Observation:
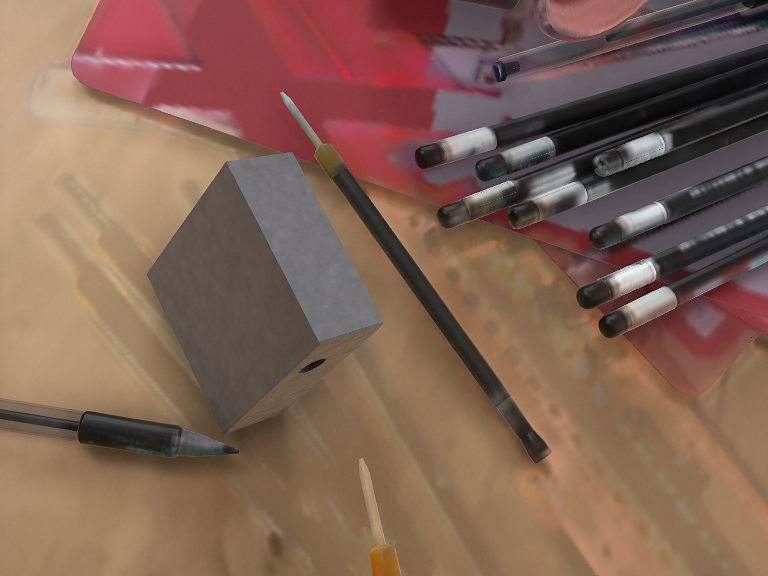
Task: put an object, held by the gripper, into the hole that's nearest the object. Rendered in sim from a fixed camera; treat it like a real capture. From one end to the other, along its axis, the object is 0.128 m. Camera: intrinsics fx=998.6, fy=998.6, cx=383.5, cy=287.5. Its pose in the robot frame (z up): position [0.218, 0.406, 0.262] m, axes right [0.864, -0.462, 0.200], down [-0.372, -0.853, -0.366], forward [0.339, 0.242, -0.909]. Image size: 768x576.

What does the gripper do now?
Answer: Tilt the object's tail end 14° to the right and 9° away from the viewer, pivoting on its leading end. Then slide it straight in.
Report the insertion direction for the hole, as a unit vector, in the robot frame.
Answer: [0.00, 1.00, 0.00]
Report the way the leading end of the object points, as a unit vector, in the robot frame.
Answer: [0.27, 0.96, -0.08]
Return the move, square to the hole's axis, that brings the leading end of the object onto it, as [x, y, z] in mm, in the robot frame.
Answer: [-0.2, 0.0, -0.4]
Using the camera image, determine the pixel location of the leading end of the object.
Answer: (361,459)
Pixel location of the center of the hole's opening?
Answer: (312,365)
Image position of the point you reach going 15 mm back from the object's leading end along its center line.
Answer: (375,523)
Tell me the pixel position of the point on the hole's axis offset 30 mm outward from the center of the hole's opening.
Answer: (371,481)
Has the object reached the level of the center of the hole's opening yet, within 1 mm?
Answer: No
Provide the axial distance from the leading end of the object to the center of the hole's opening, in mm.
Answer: 24.5
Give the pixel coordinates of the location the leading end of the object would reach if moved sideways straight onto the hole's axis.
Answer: (360,459)
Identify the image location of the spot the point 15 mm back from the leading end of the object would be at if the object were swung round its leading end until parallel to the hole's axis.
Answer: (391,518)
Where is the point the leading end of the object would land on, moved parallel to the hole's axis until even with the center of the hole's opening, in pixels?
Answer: (313,365)
